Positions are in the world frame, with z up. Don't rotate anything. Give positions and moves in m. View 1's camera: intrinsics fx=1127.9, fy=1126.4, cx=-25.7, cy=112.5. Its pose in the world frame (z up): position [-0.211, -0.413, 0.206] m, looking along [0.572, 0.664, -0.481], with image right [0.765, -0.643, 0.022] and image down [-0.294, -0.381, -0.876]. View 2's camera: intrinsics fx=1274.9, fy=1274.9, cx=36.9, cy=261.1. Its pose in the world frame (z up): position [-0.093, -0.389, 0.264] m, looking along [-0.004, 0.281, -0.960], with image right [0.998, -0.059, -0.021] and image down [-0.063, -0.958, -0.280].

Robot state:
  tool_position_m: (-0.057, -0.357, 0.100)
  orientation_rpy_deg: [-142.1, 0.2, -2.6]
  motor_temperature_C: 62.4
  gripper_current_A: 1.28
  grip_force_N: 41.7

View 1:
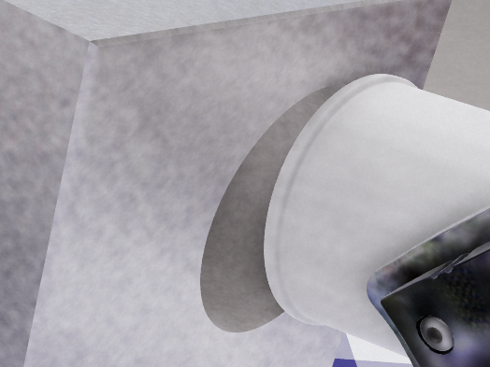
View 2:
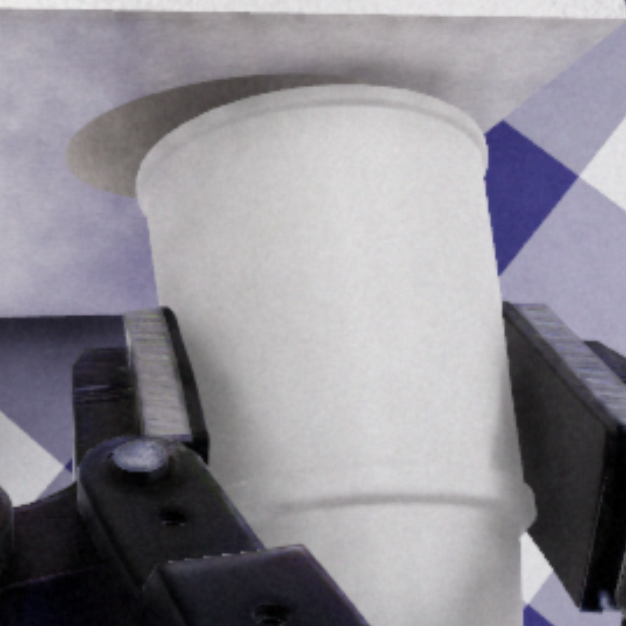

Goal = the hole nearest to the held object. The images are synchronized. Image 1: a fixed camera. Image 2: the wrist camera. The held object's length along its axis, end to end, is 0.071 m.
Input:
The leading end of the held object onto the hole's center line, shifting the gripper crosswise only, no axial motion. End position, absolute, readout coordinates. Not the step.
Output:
(-0.065, -0.357, 0.098)

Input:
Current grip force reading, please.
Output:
41.7 N
